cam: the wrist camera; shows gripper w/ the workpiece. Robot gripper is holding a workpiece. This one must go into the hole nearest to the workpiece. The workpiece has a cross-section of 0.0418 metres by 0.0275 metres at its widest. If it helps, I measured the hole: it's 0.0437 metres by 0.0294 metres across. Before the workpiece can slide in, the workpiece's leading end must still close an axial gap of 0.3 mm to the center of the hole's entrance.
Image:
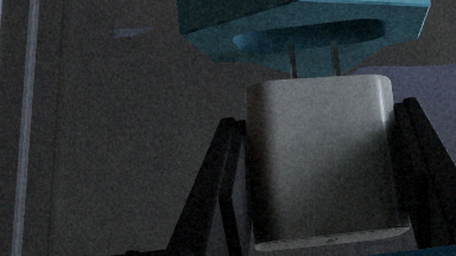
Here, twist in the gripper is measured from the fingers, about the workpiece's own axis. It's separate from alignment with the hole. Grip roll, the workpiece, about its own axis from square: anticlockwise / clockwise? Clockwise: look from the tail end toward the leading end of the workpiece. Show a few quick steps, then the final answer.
Across its leading end, its midline runs from (288, 43) to (335, 41)
Square in the fingers, that would run from (288, 45) to (335, 40)
So it's rolled about 8° clockwise
=> Clockwise

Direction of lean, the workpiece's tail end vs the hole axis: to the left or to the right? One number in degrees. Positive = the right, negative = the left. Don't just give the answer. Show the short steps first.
Leading end at (312, 42)
50 mm back along its center line: (328, 209)
If it were straight, that would be at (330, 210)
The difference has a component of 1.5 px to the left
At about 3.55 px/mm, that's 1.5 / 3.55 = 0.4 mm
Its tail end leans asin(0.4 / 50) = 0° that way
=> 0

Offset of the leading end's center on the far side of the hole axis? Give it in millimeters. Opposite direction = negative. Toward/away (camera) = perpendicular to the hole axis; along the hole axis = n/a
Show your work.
Leading end at (312, 42), hole at (311, 37)
Gap along the axis ≈ 0.3 mm
Pushed straight in, it lands at (312, 41)
Its miss has a component of 4.4 px further from the camera
Scale that way ≈ 0.78 px/mm
Offset = 4.4 / 0.78 = 5.6 mm
=> 5.6

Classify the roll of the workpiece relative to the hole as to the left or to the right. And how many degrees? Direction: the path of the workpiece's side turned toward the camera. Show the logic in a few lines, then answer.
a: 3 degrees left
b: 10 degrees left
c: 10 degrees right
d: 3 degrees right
Across its leading end, its midline runs from (288, 43) to (335, 41)
Matched to the hole, that would run from (288, 45) to (335, 39)
So it's rolled about 10° to the right
=> c

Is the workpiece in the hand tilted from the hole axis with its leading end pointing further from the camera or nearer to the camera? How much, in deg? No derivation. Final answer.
9 degrees further

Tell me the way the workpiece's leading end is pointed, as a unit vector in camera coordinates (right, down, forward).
[-0.12, -0.94, 0.31]

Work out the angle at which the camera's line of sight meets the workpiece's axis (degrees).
68

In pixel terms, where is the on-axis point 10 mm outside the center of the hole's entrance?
(315, 70)
